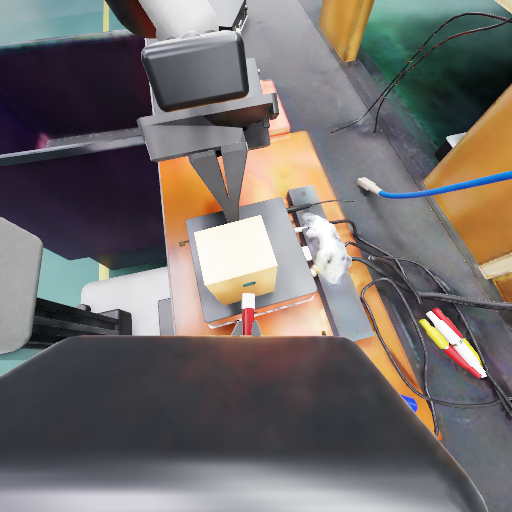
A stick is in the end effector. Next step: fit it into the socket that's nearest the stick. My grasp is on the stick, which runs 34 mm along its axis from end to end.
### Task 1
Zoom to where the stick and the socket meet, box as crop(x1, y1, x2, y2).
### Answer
crop(220, 250, 320, 350)
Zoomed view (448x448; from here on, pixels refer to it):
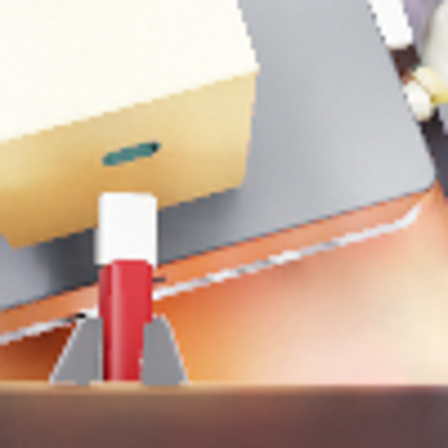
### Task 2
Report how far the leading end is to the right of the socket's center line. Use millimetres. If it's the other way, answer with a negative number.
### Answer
-2.5
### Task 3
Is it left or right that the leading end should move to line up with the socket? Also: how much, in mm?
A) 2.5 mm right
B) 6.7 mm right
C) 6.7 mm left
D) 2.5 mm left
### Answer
A
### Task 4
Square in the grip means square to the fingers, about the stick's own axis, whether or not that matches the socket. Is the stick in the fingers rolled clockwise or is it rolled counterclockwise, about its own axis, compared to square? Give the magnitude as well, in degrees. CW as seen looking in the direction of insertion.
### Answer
Can't tell exactly from this view: somewhere between 37° clockwise and 2° counterclockwise. A closer look or another angle would help.
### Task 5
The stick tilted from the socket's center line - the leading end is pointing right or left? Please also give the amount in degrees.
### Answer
16° right
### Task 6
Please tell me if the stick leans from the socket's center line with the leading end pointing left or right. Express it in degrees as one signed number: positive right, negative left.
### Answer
16
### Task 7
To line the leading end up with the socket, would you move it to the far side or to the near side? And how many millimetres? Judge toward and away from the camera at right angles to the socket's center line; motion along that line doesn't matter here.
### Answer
Hard to tell from this view: somewhere between 4.0 mm to the far side and 15.0 mm to the far side. A closer look or another angle would help.
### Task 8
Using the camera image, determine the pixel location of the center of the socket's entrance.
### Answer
(131, 153)
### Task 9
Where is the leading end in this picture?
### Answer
(127, 196)
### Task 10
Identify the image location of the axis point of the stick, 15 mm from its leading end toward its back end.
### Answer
(125, 298)
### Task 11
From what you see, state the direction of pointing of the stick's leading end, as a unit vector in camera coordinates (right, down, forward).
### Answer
[0.00, -0.92, 0.39]
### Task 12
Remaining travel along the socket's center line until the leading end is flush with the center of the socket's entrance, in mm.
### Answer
8.0 mm
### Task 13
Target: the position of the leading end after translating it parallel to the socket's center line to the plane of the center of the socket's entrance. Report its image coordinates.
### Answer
(113, 147)
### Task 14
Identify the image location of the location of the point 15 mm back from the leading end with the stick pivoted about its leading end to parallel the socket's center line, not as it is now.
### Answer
(153, 294)
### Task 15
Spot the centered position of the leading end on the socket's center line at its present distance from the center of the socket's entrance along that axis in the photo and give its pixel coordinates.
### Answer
(144, 201)
